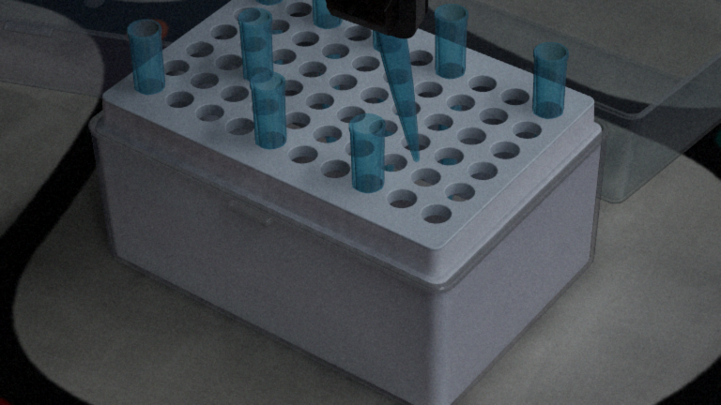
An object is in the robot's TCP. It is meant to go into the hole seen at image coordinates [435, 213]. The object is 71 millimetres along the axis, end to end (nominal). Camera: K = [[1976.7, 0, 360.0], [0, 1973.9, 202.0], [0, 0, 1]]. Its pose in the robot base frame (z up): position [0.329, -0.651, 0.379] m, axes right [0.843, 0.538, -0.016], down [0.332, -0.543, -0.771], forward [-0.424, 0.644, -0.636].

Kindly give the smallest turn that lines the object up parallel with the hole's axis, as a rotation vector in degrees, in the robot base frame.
[-14, 0, 0]
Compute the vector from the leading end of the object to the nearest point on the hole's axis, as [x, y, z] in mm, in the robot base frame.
[5.6, 0.3, 0.0]
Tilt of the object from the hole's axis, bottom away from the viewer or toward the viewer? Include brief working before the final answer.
If it were straight, the object would be seen about 52° from end-on
It's seen about 40° from end-on
Its upper end leans 52 - 40 = 12° toward the viewer, so its bottom points away from the viewer
Answer: Away
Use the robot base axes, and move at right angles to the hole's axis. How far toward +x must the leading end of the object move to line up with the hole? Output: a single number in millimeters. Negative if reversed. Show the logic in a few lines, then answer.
Move to the right ≈ 4.9 mm, along [0.86, 0.51, 0.00]
Move away from the viewer ≈ -2.6 mm, along [-0.51, 0.86, 0.00]
x: 4.9 × 0.86 + -2.6 × -0.51 = 5.5 mm
Answer: 5.5
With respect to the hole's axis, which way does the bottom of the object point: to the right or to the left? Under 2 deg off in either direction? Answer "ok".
Right
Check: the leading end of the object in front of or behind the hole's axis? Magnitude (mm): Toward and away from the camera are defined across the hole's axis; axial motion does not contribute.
2.6 mm behind
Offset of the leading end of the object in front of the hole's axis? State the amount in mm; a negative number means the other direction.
-2.6
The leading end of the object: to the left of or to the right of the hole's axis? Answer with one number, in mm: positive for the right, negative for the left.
-4.9
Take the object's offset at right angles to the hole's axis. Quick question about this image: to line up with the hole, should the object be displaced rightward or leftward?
It should be displaced rightward.
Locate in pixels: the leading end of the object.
(416, 159)
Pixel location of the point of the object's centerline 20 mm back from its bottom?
(405, 107)
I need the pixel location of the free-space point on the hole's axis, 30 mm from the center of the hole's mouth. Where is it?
(437, 118)
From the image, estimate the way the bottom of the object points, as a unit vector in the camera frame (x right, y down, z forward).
[0.15, 0.62, 0.77]
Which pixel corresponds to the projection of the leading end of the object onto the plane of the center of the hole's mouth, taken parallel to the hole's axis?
(416, 206)
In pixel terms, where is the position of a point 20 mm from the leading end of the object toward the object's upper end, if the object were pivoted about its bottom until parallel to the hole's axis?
(416, 94)
